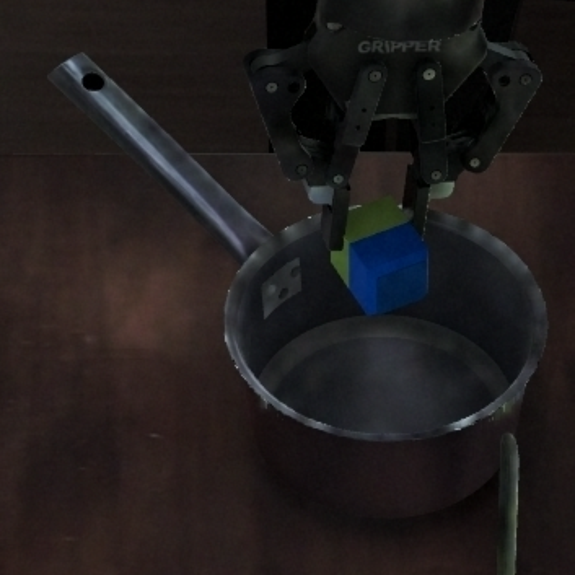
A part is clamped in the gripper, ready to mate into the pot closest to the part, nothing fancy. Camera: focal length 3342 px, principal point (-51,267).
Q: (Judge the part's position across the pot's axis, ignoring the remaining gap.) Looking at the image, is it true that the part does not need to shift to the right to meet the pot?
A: No

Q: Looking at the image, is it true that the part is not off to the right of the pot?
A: Yes

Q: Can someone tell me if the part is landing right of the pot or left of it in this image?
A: It's landing left of it.

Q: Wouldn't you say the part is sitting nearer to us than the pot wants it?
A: No

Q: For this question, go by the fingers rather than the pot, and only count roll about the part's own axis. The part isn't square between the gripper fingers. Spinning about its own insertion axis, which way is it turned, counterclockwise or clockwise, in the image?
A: counterclockwise

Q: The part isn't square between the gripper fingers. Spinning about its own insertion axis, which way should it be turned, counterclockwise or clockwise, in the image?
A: clockwise

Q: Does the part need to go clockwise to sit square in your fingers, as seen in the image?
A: Yes
